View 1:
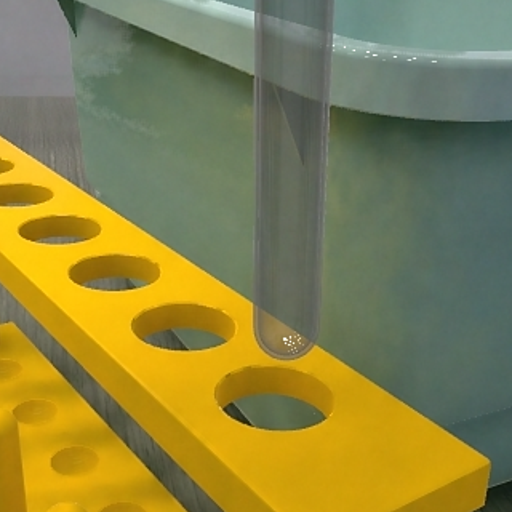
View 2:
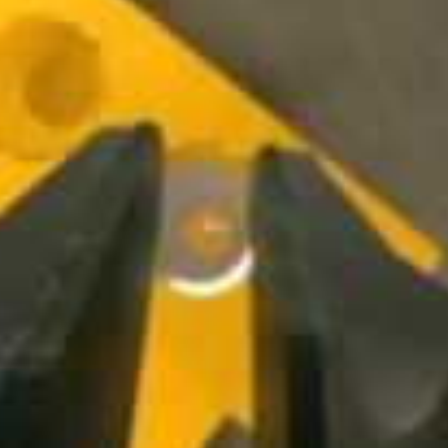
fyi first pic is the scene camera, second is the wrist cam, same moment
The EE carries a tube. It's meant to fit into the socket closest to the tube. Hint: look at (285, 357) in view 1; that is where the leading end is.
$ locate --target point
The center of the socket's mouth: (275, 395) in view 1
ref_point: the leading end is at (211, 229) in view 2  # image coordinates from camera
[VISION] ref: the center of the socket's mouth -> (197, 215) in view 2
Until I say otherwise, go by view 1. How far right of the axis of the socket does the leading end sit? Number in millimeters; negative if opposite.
1
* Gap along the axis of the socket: 9 mm
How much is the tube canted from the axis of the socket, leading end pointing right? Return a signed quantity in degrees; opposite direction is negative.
3.1
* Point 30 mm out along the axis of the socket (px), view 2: (209, 232)
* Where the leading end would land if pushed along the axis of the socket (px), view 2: (207, 224)
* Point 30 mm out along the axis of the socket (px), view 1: (288, 242)
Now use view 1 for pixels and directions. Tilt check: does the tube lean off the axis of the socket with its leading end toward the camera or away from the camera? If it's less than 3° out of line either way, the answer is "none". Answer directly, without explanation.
Toward
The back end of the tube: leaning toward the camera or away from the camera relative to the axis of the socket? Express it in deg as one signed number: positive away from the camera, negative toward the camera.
5.8
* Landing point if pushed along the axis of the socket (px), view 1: (282, 400)
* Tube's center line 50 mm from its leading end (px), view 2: (205, 228)
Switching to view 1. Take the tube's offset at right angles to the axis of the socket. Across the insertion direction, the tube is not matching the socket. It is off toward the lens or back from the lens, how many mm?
Toward the lens, 2 mm.
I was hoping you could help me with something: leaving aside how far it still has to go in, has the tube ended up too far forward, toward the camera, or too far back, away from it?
forward
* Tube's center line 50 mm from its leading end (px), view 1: (293, 57)
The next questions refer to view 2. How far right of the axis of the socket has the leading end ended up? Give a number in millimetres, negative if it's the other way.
2
